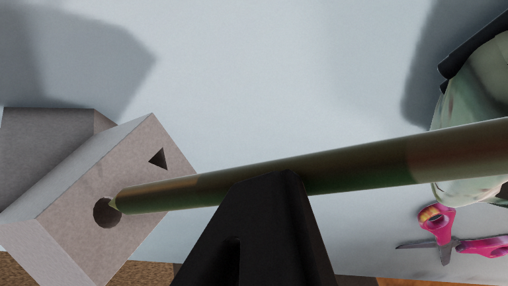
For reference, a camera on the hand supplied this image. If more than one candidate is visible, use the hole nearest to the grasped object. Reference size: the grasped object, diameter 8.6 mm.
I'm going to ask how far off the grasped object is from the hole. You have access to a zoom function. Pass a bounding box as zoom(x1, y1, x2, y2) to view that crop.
zoom(70, 160, 180, 270)
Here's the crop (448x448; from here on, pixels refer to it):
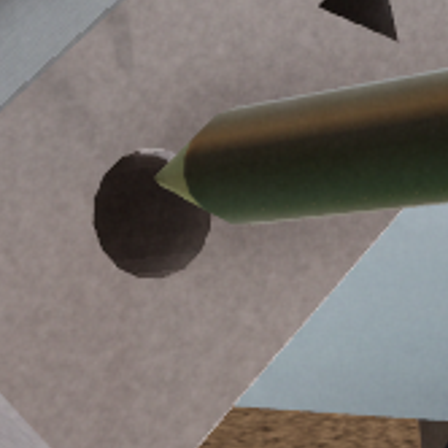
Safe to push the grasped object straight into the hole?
No. Shift the grasped object 3 mm toward the bottom of the picture. Then guide it straight in.
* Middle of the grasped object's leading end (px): [159, 178]
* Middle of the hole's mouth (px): [153, 213]
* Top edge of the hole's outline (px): [144, 148]
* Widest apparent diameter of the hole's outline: 131 px
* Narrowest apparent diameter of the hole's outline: 117 px
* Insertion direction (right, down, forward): [-0.71, 0.17, 0.68]
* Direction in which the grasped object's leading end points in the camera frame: [-0.72, 0.16, 0.68]
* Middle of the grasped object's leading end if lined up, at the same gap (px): [169, 210]
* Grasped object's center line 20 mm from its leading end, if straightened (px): [301, 153]
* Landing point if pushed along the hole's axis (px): [143, 181]
